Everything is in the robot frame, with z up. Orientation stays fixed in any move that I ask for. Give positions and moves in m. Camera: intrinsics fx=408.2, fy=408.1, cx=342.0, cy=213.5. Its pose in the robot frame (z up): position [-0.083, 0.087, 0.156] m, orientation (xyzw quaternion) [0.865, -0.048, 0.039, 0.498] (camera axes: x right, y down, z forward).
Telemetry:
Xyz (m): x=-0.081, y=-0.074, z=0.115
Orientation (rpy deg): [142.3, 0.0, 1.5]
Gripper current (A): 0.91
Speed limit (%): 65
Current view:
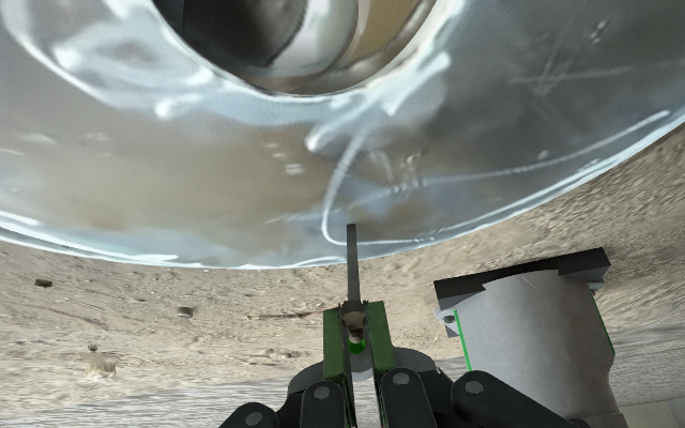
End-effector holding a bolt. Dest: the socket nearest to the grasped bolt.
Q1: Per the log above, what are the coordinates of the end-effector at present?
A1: x=-0.081, y=-0.074, z=0.115
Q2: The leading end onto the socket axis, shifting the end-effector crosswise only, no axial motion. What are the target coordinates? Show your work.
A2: Now at x=-0.081, y=-0.074, z=0.115
Move by x=0.000, y=0.000, z=-0.002
x: -0.081 + 0.000 = -0.081
y: -0.074 + 0.000 = -0.074
z: 0.115 - 0.002 = 0.113
So: x=-0.081, y=-0.074, z=0.113
